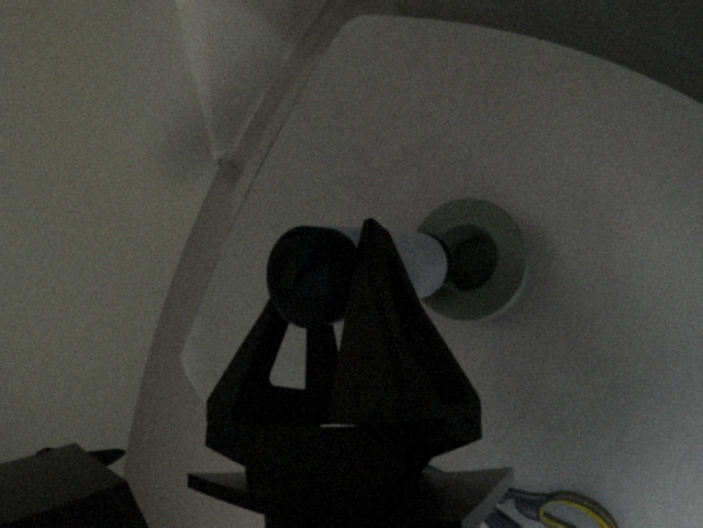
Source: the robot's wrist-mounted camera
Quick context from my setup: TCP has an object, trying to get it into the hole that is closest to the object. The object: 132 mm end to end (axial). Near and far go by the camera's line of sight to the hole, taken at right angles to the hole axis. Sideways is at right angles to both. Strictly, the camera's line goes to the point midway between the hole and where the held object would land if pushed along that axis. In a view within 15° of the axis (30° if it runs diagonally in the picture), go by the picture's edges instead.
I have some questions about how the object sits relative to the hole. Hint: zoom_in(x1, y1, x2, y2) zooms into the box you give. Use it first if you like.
zoom_in(240, 80, 540, 380)
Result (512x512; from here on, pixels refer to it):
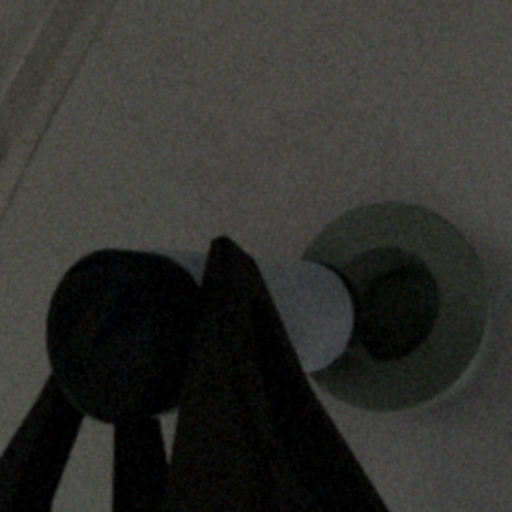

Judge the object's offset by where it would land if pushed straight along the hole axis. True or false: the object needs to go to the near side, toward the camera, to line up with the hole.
True

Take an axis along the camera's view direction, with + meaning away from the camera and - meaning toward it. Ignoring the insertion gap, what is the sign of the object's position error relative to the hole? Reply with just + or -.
+

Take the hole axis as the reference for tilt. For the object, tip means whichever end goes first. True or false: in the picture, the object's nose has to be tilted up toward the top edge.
False

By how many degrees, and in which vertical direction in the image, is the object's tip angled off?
9° up

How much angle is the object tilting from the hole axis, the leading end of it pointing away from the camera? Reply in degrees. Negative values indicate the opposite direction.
6

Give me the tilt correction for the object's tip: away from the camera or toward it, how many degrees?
Toward the camera, 6°
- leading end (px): [310, 316]
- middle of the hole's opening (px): [382, 303]
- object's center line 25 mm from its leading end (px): [286, 319]
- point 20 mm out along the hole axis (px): [369, 295]
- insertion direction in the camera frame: [0.55, 0.14, 0.83]
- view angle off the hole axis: 17°
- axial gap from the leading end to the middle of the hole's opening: 4.5 mm
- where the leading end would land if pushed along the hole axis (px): [314, 317]
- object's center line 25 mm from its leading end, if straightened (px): [285, 306]
